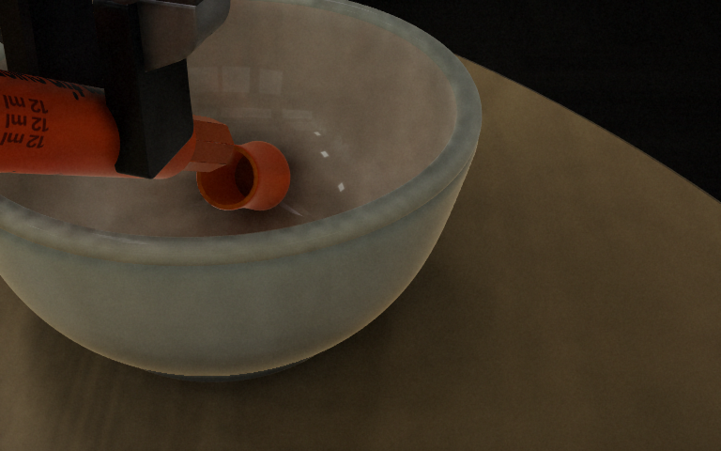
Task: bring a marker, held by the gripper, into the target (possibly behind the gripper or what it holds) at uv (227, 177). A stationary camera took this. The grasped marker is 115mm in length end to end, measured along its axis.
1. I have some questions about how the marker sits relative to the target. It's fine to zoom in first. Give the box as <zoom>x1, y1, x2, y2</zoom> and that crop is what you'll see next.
<zoom>140, 70, 320, 250</zoom>
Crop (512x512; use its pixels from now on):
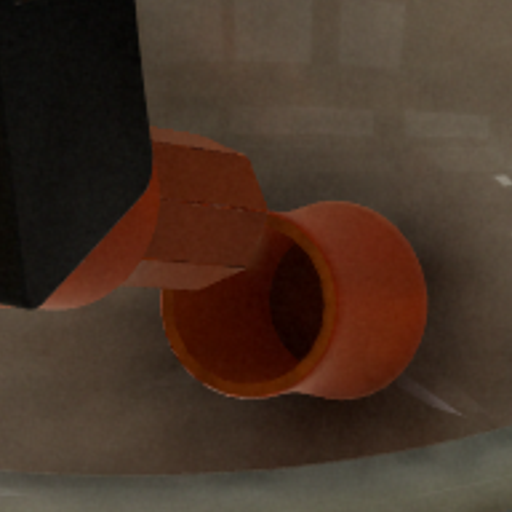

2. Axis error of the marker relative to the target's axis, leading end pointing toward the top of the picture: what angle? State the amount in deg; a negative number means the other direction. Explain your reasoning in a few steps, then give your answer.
Leading end at x=196, y=212
10 mm back along its center line: x=147, y=206
If it were straight, that would be at x=154, y=210
The difference has a component of 4.2 px toward the top of the picture
At about 11.96 px/mm, that's 4.2 / 11.96 = 0.4 mm
Its rear end leans asin(0.4 / 10) = 2° that way, so its leading end points toward the bottom of the picture
=> -2

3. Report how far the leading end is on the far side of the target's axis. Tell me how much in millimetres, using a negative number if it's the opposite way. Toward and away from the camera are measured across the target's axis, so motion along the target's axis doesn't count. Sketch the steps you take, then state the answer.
Leading end at x=196, y=212, target at x=248, y=304
Gap along the axis ≈ 20.0 mm
Pushed straight in, it lands at x=273, y=215
Its miss has a component of 25.8 px to the near side
Scale that way ≈ 10.2 px/mm
Offset = 25.8 / 10.2 = 2.5 mm
=> -2.5

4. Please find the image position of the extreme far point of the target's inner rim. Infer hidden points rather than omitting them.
x=171, y=304

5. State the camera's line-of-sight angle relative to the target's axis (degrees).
20

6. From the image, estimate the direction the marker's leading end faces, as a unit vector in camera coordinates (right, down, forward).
[0.29, -0.02, 0.96]

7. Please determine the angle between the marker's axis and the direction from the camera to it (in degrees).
24

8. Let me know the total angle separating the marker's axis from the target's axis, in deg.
4
